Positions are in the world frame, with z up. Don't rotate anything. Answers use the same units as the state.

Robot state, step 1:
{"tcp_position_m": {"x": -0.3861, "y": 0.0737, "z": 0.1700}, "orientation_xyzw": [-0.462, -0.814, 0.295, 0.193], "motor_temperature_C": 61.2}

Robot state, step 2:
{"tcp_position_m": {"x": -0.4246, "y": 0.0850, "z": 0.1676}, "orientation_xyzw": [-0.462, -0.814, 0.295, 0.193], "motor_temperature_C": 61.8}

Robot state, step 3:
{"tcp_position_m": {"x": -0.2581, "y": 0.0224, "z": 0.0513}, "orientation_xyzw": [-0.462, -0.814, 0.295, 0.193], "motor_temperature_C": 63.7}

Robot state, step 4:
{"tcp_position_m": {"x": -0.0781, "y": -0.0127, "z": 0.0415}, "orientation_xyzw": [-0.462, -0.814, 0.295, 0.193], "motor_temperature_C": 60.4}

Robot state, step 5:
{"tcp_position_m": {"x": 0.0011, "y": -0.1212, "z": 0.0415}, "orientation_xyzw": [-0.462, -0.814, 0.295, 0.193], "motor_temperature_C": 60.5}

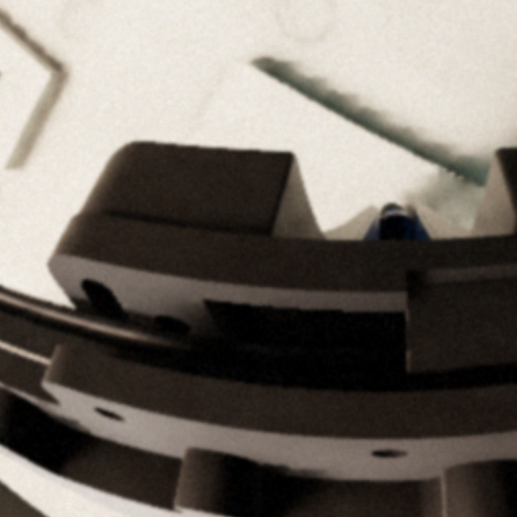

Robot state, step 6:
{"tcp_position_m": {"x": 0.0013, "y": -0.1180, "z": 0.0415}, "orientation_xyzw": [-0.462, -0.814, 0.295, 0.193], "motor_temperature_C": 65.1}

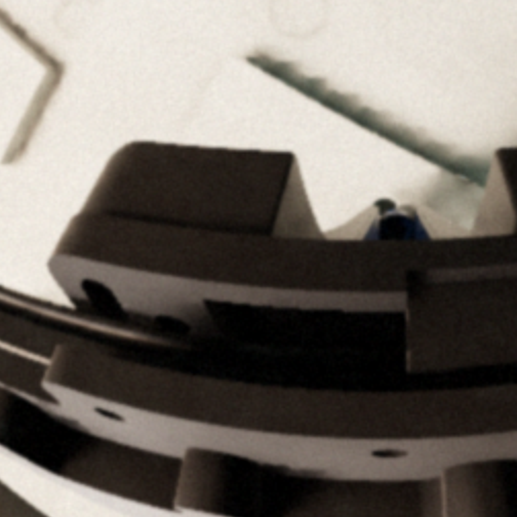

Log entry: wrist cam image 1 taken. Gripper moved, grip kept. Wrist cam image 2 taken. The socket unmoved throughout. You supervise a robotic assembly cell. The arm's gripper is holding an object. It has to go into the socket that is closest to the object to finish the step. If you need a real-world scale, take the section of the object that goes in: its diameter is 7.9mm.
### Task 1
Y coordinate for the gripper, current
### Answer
-0.1180 m

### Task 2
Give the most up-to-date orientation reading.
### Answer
[-0.462, -0.814, 0.295, 0.193]

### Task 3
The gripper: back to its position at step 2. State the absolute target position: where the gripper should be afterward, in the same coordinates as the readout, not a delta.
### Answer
{"x": -0.4246, "y": 0.0850, "z": 0.1676}
